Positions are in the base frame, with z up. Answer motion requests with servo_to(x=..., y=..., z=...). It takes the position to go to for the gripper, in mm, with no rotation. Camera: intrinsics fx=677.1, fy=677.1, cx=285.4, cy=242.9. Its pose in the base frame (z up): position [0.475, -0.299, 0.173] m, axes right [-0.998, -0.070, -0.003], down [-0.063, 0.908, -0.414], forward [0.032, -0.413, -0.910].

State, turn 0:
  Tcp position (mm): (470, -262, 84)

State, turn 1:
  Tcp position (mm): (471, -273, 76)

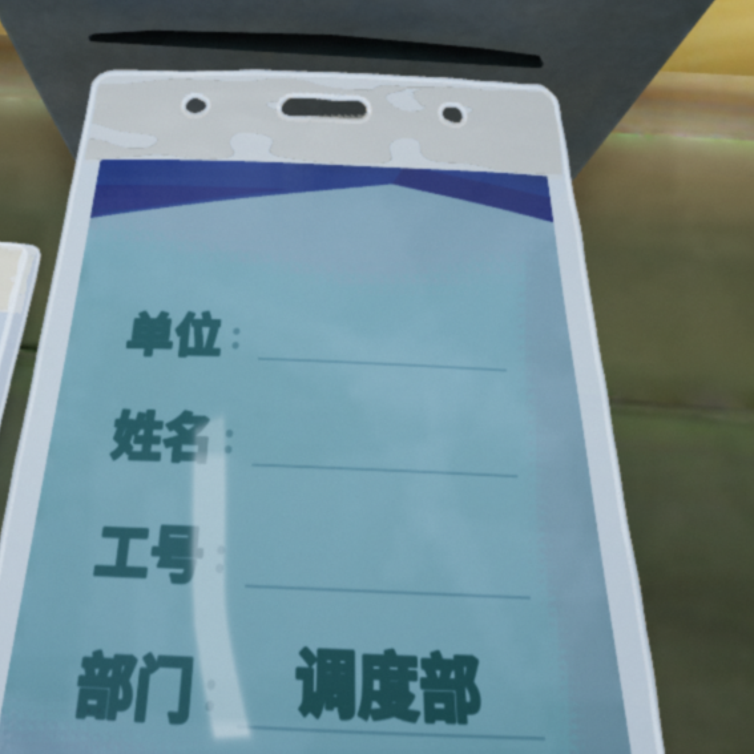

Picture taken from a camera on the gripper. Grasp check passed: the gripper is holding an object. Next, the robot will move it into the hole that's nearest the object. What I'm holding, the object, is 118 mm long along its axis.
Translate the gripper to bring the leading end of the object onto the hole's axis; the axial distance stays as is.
servo_to(x=473, y=-273, z=76)

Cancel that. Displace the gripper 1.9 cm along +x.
servo_to(x=490, y=-273, z=76)
